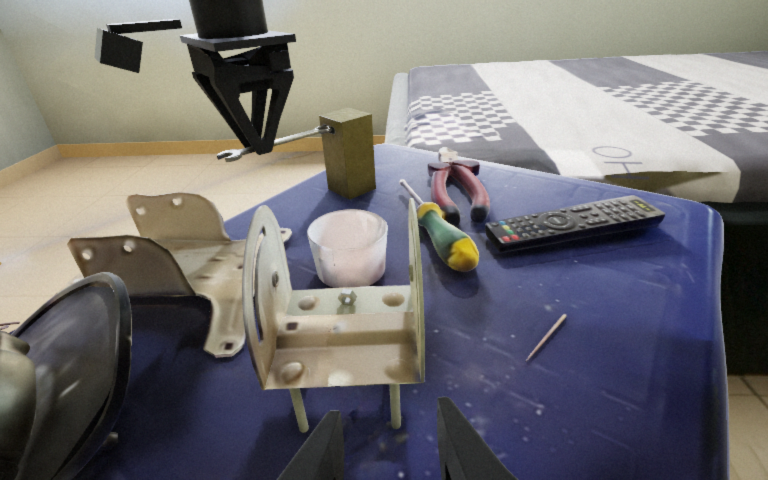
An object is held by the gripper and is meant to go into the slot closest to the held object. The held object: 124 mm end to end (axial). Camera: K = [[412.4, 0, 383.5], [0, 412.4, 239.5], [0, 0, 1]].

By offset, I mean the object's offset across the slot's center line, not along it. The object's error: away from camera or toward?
Toward the camera.

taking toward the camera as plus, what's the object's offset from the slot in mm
+4.3 mm
